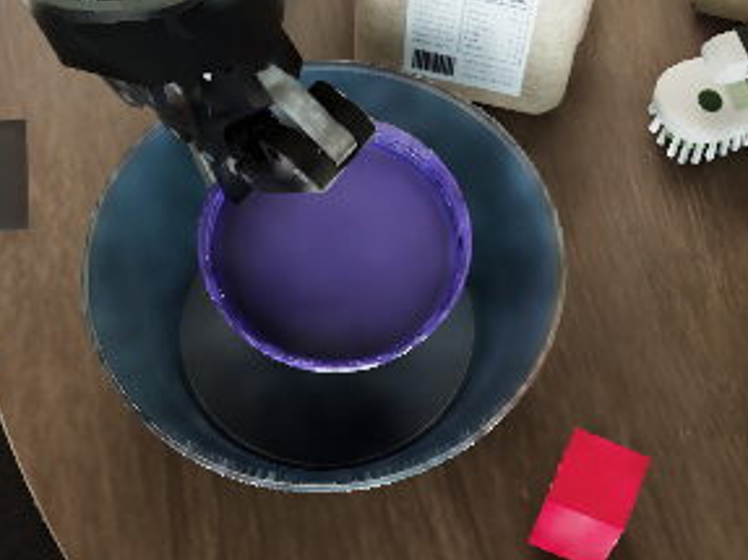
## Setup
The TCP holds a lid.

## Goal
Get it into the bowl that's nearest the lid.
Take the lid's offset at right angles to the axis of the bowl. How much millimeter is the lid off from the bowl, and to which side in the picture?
2.6 mm to the right
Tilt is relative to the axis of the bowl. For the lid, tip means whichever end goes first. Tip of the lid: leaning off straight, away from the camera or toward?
Away
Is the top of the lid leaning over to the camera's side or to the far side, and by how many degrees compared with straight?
To the camera's side, 9 degrees.
